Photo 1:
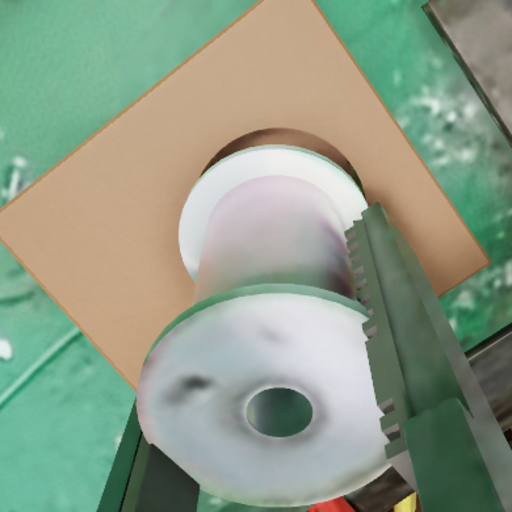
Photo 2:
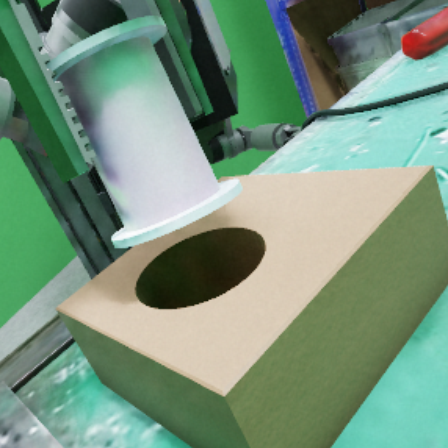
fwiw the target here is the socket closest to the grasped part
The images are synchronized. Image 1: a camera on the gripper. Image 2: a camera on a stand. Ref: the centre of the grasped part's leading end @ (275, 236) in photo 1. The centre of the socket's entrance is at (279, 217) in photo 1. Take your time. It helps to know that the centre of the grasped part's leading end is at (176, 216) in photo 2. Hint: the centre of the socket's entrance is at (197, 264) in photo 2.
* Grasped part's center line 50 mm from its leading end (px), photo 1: (275, 388)
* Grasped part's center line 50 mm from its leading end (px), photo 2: (104, 64)
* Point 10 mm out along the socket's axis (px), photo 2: (184, 238)
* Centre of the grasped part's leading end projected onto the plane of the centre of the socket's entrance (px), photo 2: (198, 263)
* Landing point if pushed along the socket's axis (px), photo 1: (276, 218)
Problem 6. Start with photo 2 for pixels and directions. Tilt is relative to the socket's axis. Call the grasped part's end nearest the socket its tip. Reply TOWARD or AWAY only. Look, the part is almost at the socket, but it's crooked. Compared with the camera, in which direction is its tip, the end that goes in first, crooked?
TOWARD
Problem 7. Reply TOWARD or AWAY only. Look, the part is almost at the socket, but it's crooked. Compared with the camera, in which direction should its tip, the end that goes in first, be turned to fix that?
AWAY
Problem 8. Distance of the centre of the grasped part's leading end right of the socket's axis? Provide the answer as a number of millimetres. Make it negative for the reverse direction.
0.6
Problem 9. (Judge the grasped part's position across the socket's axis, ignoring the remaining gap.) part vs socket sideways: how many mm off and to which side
0.6 mm, right
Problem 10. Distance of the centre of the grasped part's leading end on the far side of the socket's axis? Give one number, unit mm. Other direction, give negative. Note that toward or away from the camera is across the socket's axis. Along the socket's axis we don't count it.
0.2
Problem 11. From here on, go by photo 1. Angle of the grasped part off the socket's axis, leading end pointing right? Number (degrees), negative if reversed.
-1
